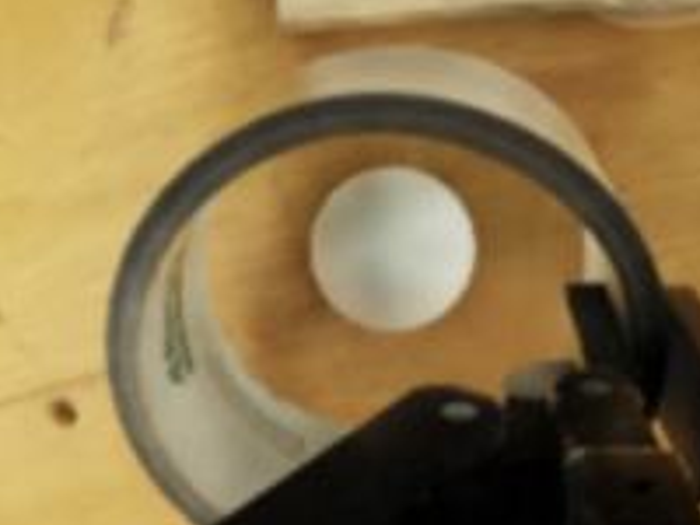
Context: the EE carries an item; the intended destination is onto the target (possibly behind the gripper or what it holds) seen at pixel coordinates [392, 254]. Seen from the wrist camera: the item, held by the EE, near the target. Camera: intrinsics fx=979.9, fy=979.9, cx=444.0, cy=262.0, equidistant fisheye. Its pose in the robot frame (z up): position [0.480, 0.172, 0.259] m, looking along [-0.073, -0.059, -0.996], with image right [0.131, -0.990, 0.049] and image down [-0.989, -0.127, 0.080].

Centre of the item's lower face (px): (391, 263)
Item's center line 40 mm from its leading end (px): (378, 348)
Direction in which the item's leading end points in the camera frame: [0.00, -0.35, 0.94]
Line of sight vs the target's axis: 4 degrees
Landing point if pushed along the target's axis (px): (391, 256)
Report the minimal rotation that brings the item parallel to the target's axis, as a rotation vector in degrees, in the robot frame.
[1, 16, 0]
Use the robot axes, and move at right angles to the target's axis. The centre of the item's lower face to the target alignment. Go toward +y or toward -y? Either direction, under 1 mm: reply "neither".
neither
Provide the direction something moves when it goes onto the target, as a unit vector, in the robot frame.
[0.00, 0.00, -1.00]
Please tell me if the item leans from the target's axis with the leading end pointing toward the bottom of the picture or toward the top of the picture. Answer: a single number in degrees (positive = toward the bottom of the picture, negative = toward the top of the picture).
-16
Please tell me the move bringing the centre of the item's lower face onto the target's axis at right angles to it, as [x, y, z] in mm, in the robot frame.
[0.3, -0.1, 0.0]
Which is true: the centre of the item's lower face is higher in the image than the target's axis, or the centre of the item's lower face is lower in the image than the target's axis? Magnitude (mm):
Lower, 0.3 mm
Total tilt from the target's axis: 16 degrees
